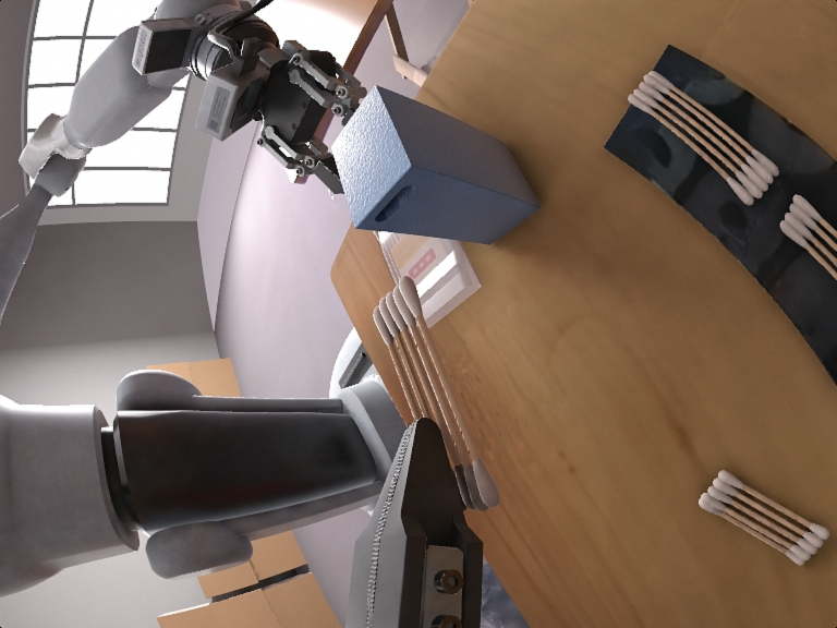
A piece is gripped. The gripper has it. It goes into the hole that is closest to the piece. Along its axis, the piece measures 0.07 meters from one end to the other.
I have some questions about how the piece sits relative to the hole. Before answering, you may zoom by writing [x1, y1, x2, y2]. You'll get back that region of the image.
[190, 80, 630, 520]
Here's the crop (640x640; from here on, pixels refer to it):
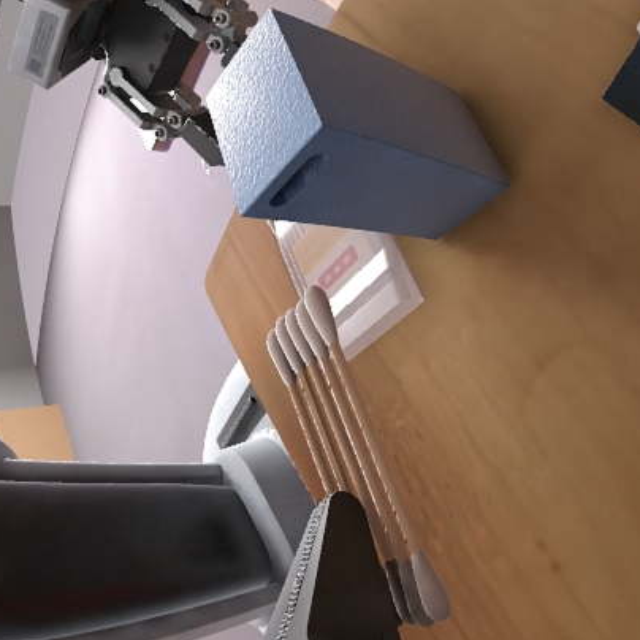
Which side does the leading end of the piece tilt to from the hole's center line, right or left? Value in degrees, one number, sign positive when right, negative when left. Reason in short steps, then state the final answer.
Leading end at [292, 307]
50 mm back along its center line: [378, 532]
If it were straight, that would be at [368, 534]
The difference has a component of 10.9 px right
At about 5.18 px/mm, that's 10.9 / 5.18 = 2.1 mm
Its tail end leans asin(2.1 / 50) = 2° that way, so its leading end points left
So: -2
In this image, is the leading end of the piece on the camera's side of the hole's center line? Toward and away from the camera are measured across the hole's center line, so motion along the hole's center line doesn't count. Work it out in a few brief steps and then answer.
Leading end at [292, 307], hole at [298, 181]
Gap along the axis ≈ 32.0 mm
Pushed straight in, it lands at [253, 188]
Its miss has a component of 8.7 px towards the camera
Scale that way ≈ 2.24 px/mm
Offset = 8.7 / 2.24 = 3.9 mm
So: yes
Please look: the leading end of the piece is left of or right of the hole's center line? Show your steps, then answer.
Leading end at [292, 307], hole at [298, 181]
Gap along the axis ≈ 32.0 mm
Pushed straight in, it lands at [253, 188]
Its miss has a component of 43.9 px left
Scale that way ≈ 4.14 px/mm
Offset = 43.9 / 4.14 = 10.6 mm
So: left
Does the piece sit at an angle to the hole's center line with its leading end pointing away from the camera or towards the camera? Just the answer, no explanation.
away
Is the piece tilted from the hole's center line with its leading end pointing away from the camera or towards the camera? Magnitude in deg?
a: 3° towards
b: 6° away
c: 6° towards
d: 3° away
b
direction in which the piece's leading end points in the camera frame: [-0.35, -0.87, 0.36]
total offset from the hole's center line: 11.3 mm
